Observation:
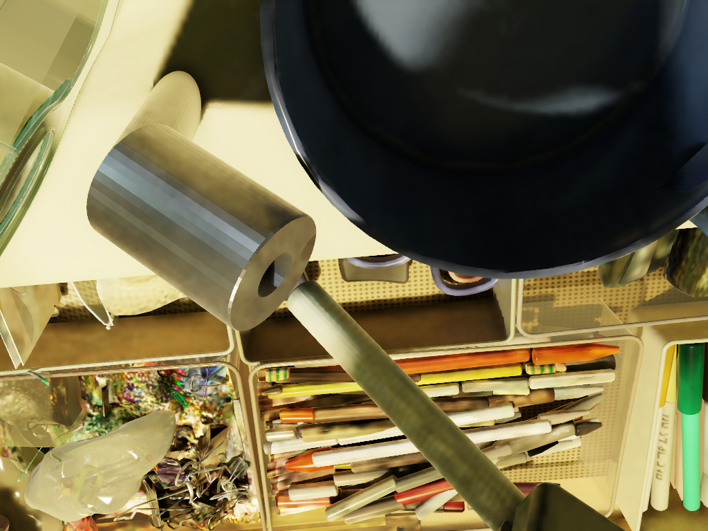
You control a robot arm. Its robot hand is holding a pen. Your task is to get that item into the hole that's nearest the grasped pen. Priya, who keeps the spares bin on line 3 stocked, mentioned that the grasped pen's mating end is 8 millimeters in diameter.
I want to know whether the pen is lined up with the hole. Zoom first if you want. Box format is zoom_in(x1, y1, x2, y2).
zoom_in(210, 180, 450, 420)
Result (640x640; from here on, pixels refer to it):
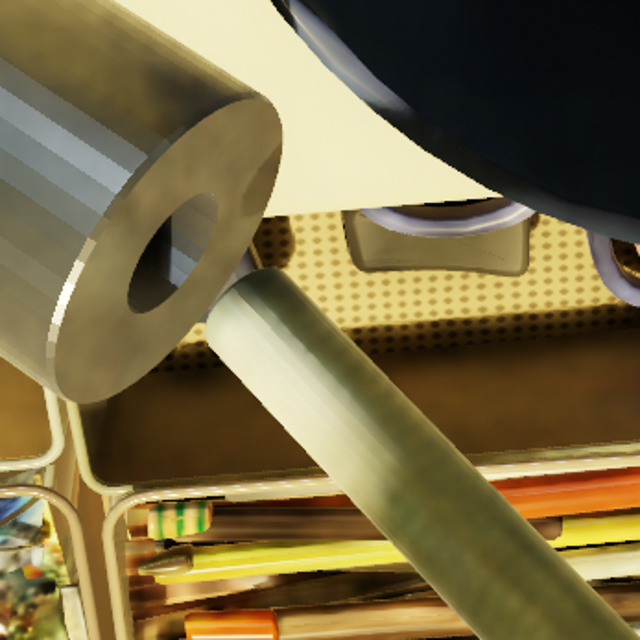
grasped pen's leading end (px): (243, 305)
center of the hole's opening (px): (173, 253)
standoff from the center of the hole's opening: 5.8 mm
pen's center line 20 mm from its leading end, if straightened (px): (458, 449)
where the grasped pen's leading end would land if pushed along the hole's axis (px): (184, 265)
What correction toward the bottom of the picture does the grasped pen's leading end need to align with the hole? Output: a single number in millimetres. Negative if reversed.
-0.3
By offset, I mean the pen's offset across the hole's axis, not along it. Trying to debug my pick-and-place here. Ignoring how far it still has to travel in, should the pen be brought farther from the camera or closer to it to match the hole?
Closer
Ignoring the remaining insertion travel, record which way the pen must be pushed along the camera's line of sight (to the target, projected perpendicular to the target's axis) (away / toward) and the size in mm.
Toward, 3.3 mm
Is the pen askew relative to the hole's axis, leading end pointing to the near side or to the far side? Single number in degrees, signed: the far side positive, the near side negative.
10
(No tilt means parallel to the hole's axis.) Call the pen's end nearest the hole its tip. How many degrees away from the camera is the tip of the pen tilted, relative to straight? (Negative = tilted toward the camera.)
10°
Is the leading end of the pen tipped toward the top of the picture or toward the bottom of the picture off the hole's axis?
up
